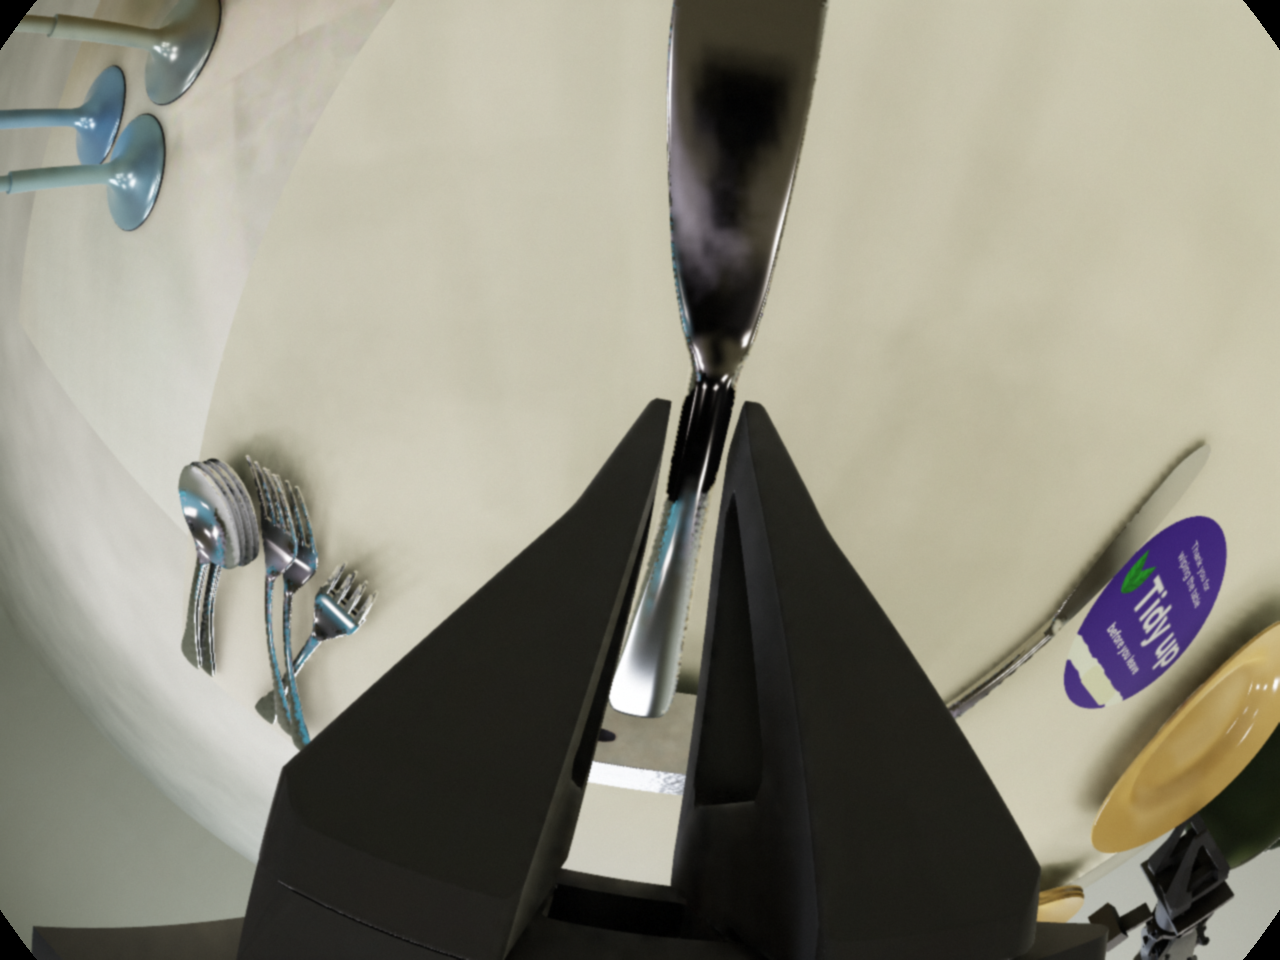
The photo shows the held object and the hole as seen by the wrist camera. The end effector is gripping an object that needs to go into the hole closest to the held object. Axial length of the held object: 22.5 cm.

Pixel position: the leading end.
[635, 714]

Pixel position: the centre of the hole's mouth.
[588, 732]

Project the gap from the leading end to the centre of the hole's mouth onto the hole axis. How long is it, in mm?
32.1 mm

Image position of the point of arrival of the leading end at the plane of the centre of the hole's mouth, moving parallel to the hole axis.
[626, 751]

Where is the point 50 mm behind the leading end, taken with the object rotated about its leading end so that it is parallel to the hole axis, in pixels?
[658, 622]

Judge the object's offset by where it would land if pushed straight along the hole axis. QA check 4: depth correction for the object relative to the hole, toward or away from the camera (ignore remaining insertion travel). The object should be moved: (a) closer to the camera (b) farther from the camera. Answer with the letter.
b

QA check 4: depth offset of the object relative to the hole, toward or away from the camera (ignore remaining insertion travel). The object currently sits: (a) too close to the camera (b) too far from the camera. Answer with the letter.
a

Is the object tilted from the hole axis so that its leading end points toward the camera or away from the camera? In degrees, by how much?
Toward, 1°

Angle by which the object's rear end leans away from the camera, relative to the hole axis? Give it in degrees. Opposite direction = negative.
1

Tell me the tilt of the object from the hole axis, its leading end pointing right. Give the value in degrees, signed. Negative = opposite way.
0

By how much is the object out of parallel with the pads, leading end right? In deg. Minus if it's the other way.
0
